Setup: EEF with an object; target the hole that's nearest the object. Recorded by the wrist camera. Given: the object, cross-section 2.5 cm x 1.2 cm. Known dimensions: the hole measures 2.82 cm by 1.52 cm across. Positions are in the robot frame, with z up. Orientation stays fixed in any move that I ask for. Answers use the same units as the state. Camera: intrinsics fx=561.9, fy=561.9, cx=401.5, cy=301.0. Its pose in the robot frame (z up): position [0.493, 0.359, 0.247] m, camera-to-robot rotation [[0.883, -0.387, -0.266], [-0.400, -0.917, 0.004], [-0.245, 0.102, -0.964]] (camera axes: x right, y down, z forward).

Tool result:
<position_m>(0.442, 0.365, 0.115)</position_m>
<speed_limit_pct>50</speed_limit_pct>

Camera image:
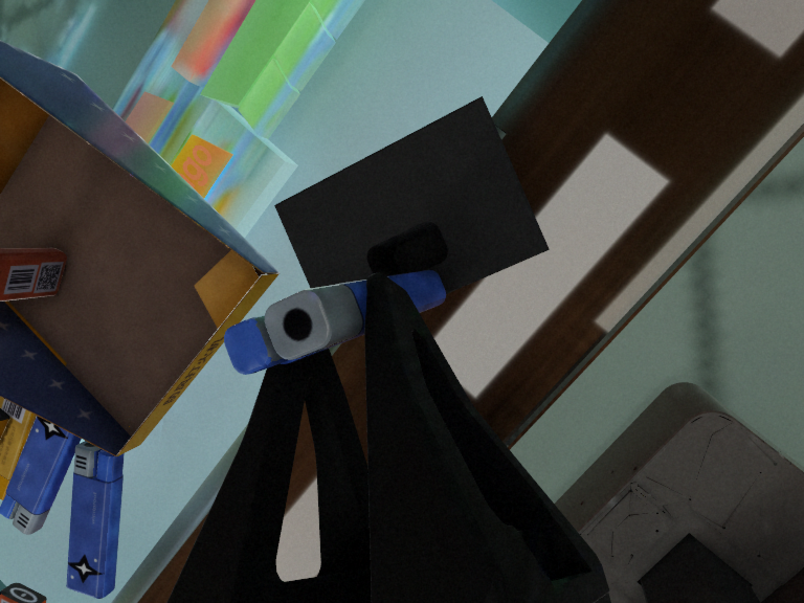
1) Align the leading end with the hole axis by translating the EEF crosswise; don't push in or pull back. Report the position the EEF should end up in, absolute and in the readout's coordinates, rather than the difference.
(0.444, 0.379, 0.115)
